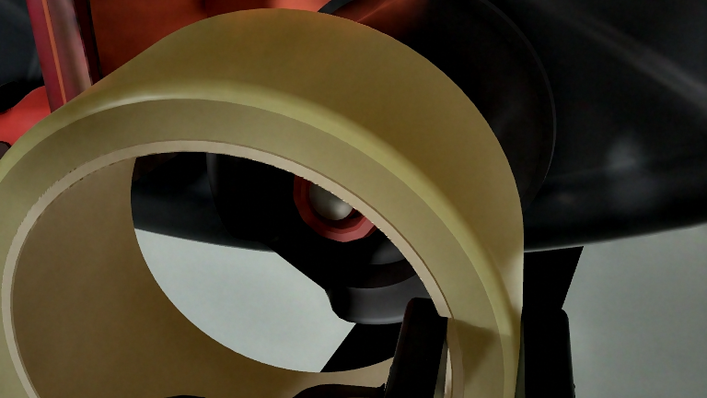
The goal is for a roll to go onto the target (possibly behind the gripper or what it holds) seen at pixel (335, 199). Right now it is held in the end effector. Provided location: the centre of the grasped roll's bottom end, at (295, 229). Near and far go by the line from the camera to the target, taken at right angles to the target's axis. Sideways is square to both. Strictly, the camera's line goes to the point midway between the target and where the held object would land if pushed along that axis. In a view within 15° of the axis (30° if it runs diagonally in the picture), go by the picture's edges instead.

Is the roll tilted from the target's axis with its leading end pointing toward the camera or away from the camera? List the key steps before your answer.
If it were straight, the roll would be seen about 37° from end-on
It's seen about 31° from end-on
Its rear end leans 37 - 31 = 6° toward the camera, so its leading end points away from the camera
=> Away

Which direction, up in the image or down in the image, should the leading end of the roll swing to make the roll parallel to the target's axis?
Down

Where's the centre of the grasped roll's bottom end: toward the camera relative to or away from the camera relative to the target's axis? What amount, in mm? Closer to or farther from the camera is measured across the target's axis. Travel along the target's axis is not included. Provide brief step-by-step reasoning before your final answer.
Leading end at (295, 229), target at (335, 199)
Gap along the axis ≈ 12.5 mm
Pushed straight on, it lands at (319, 206)
Its miss has a component of 17.2 px away from the camera
Scale that way ≈ 3.58 px/mm
Offset = 17.2 / 3.58 = 4.8 mm
=> 4.8 mm away

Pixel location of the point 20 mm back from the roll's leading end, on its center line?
(270, 275)
